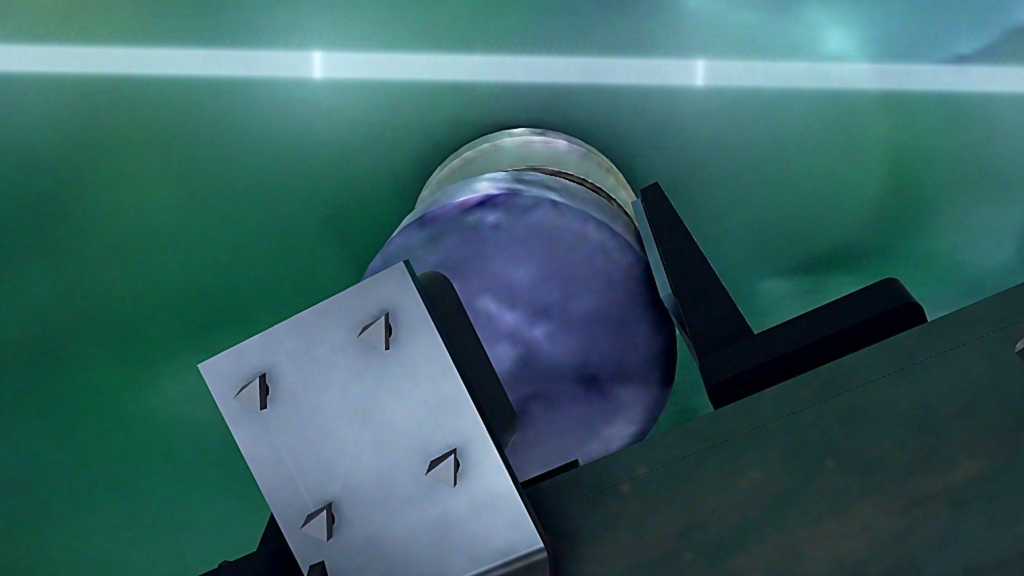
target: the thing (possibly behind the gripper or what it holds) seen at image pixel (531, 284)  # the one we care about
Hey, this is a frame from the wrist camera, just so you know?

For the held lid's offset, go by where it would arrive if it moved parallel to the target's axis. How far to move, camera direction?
1.4 mm away from the camera.

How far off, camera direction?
1.4 mm too close to the camera.

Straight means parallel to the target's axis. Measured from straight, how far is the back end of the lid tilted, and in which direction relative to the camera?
2°, toward the camera

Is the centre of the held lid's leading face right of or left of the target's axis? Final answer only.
left

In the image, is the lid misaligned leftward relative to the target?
Yes

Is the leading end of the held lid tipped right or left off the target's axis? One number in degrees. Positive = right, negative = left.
6

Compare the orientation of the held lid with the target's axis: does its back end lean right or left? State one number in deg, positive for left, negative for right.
6

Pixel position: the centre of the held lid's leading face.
[517, 318]

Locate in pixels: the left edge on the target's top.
[406, 297]

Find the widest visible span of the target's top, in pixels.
250 px

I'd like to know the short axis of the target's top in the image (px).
231 px

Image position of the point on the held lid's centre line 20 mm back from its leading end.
[509, 358]

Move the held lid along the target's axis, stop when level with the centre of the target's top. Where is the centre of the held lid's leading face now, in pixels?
[514, 280]
